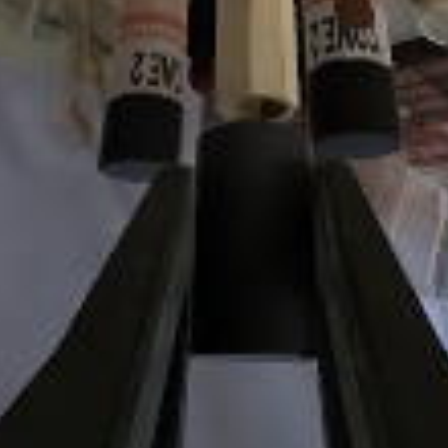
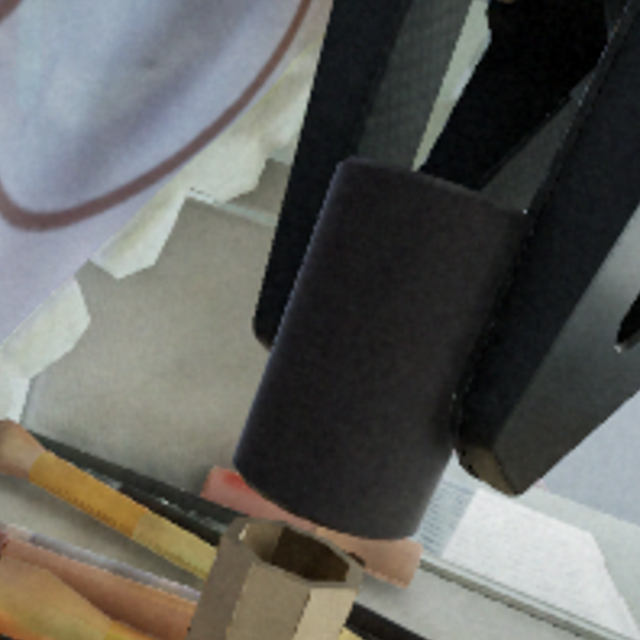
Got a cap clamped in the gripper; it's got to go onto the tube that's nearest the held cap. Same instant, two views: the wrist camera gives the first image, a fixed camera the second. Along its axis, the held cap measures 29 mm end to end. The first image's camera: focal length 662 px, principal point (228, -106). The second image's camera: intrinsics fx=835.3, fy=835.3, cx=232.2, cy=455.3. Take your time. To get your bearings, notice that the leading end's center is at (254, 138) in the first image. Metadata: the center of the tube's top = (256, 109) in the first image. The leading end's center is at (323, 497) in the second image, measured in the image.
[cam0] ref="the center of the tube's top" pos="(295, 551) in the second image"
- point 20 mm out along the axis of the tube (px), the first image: (258, 241)
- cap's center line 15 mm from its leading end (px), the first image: (254, 242)
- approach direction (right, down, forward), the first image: [0.01, -0.79, 0.61]
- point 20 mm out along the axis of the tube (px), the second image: (375, 351)
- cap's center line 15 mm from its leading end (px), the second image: (382, 347)
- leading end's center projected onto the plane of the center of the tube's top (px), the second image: (303, 547)
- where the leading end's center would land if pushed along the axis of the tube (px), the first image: (253, 105)
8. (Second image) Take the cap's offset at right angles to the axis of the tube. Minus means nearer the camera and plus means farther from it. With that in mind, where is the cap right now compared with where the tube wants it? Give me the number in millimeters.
+1.8 mm
